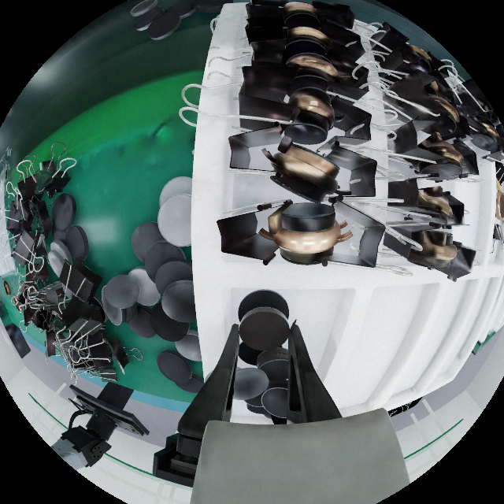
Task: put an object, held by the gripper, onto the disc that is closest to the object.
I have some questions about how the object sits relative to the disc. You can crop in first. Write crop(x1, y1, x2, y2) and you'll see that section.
crop(220, 260, 320, 360)
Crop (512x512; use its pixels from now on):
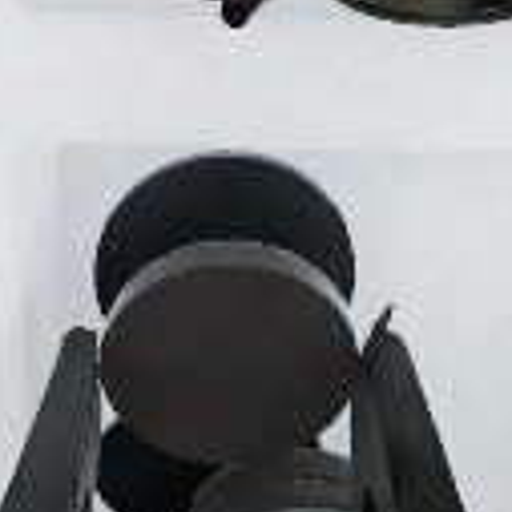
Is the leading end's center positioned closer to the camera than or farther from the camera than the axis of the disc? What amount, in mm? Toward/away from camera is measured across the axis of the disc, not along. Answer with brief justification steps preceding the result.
Leading end at [228, 343], disc at [226, 281]
Gap along the axis ≈ 15.7 mm
Pushed straight on, it lands at [226, 282]
Its miss has a component of 0.5 px farther from the camera
Scale that way ≈ 5.47 px/mm
Offset = 0.5 / 5.47 = 0.1 mm
Answer: 0.1 mm farther
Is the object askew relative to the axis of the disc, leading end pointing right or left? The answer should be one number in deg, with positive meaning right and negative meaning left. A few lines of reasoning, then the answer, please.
Leading end at [228, 343]
10 mm back along its center line: [229, 388]
If it were straight, that would be at [230, 388]
The difference has a component of 1.2 px left
At about 7.79 px/mm, that's 1.2 / 7.79 = 0.2 mm
Its rear end leans asin(0.2 / 10) = 1° that way, so its leading end points right
Answer: 1
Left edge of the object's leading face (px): [106, 345]
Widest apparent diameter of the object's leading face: 245 px
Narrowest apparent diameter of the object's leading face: 193 px
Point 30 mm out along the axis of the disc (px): [231, 408]
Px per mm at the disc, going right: 6.6
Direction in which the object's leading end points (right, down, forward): [0.05, -0.25, 0.97]
